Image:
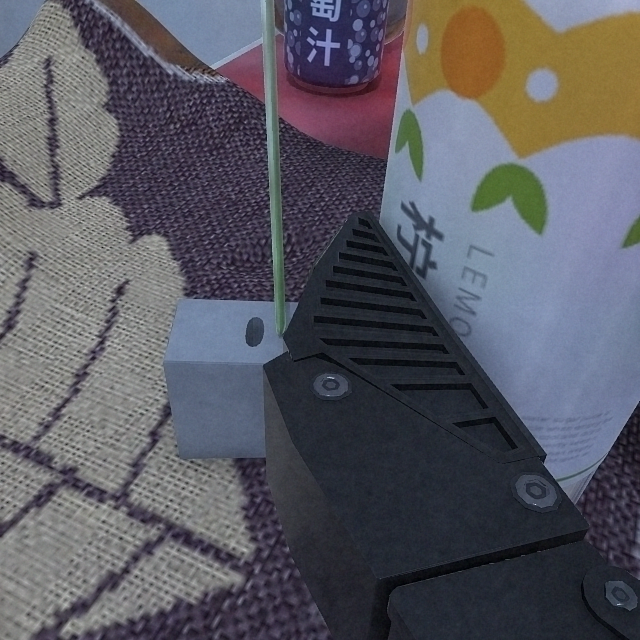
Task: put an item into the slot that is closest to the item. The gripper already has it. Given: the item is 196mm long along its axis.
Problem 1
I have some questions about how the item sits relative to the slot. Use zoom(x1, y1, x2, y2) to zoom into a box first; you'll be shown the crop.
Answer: zoom(190, 230, 350, 390)
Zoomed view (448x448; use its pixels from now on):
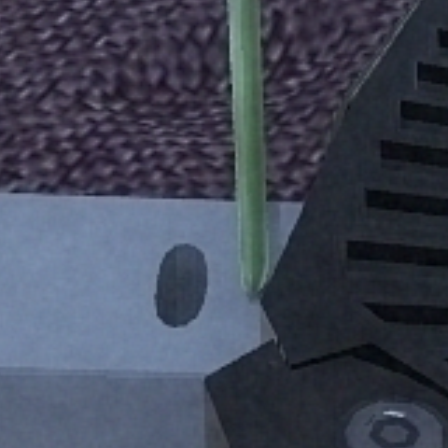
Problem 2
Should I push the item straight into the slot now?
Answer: Not yet. Swing the item's tail end 3° right and 11° to the near side, pivoting on its lower end. Move the item 7 mm left and 1 mm to the near side. Then push it straight in.
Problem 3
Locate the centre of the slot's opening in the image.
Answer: (182, 284)
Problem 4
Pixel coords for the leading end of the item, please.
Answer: (255, 268)
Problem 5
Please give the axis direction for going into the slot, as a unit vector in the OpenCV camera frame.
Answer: [-0.06, 0.74, 0.67]
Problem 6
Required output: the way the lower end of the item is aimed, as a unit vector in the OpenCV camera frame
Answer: [0.00, 0.85, 0.52]
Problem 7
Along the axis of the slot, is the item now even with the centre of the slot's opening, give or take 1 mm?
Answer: yes
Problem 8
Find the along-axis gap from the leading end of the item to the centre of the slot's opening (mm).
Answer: 1 mm
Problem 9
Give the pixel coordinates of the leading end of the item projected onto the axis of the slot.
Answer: (181, 277)
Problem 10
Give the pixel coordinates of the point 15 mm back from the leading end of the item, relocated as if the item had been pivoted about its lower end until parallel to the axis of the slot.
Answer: (257, 138)
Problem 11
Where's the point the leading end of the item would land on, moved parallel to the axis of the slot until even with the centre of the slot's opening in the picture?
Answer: (254, 275)
